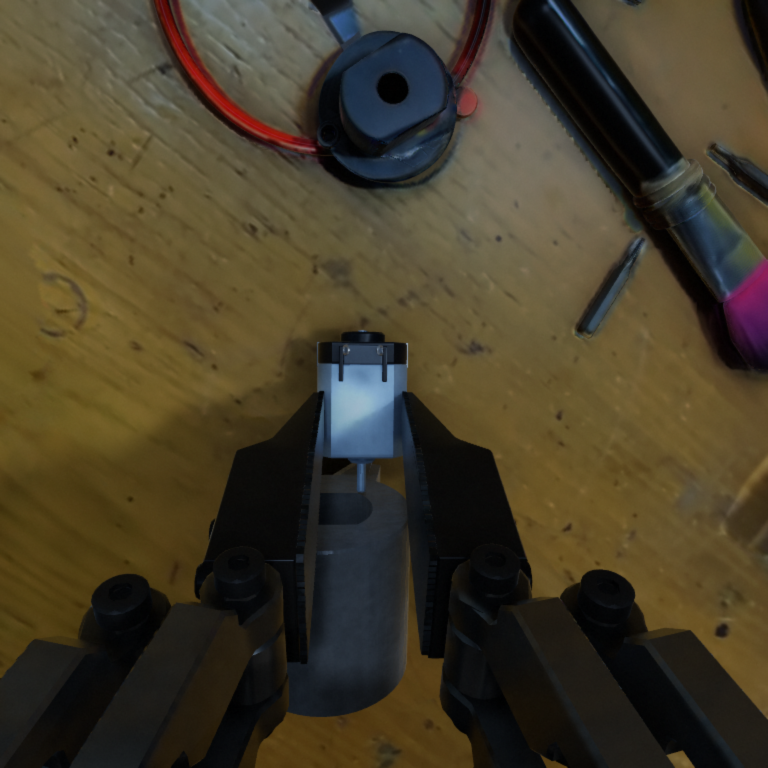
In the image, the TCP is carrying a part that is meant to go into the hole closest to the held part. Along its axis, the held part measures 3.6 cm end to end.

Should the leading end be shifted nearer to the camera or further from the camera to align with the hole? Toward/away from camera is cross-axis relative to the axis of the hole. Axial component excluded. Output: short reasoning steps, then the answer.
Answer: Leading end at (361, 491), hole at (326, 508)
Gap along the axis ≈ 3.0 mm
Pushed straight in, it lands at (361, 503)
Its miss has a component of 3.9 px further from the camera
Scale that way ≈ 1.98 px/mm
Offset = 3.9 / 1.98 = 2.0 mm
So: Nearer
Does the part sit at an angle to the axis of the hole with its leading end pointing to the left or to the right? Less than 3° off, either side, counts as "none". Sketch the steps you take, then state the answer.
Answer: Leading end at (361, 491)
30 mm back along its center line: (362, 358)
If it were straight, that would be at (362, 362)
The difference has a component of 1.2 px to the right
At about 4.58 px/mm, that's 1.2 / 4.58 = 0.3 mm
Its back end leans asin(0.3 / 30) = 1° that way, so its leading end points to the left
So: none
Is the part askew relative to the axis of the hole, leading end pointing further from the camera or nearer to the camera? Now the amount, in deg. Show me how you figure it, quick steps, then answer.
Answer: If it were straight, the part would be seen about 65° from end-on
It's seen about 79° from end-on
Its back end leans 79 - 65 = 14° further from the camera, so its leading end points nearer to the camera
So: 14° nearer
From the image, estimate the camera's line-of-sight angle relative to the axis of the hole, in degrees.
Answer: 64
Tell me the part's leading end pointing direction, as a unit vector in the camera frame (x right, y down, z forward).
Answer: [-0.01, 1.00, 0.03]
